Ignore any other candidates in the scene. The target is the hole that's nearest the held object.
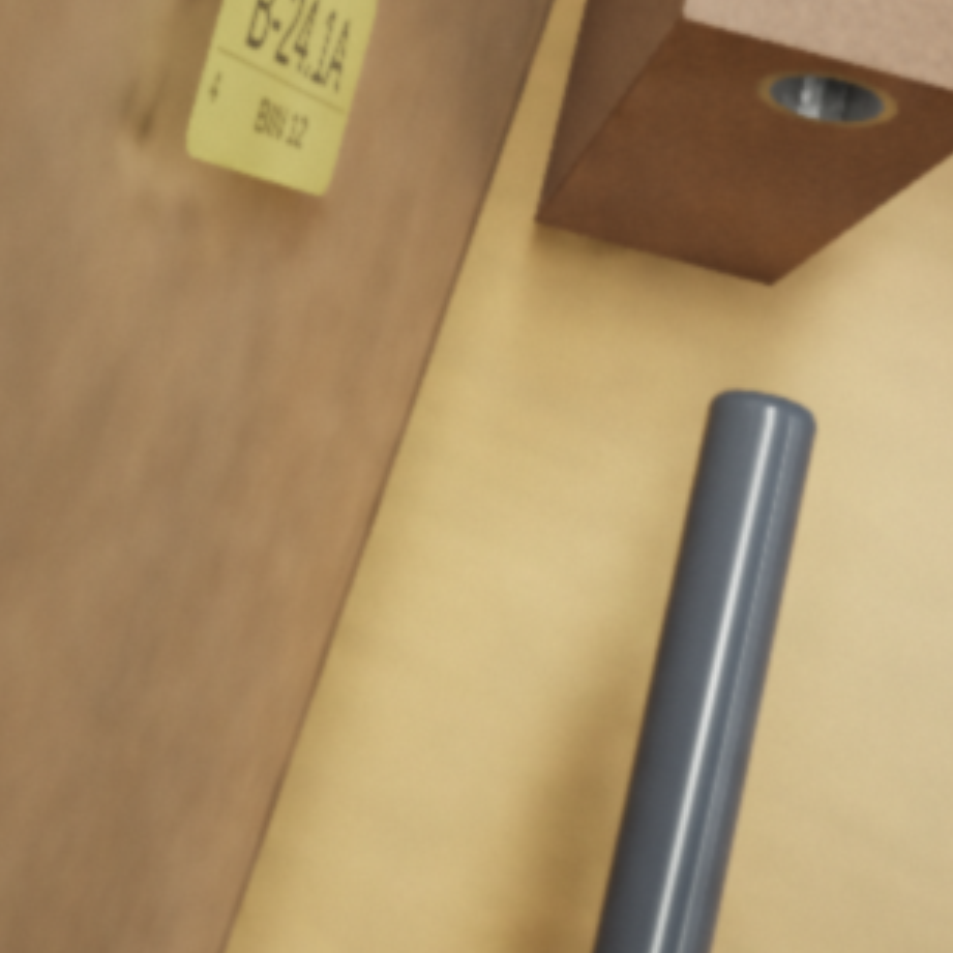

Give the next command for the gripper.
It's lined up and straight, so guide it straight in.

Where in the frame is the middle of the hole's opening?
(826, 99)

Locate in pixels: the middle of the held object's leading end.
(766, 400)

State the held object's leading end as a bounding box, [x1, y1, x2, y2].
[713, 384, 819, 415]

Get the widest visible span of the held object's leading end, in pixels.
108 px

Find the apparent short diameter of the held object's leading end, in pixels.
20 px

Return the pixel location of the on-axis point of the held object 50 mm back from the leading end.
(662, 901)

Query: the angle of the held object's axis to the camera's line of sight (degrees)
79 degrees

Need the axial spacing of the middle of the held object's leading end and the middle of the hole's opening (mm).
33.5 mm

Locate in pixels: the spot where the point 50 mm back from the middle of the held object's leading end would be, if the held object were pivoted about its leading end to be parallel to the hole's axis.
(666, 903)

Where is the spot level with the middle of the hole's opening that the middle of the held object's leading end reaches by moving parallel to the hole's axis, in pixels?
(825, 99)

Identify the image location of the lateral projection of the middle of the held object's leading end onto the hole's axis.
(766, 400)

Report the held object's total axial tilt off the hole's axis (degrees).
2 degrees
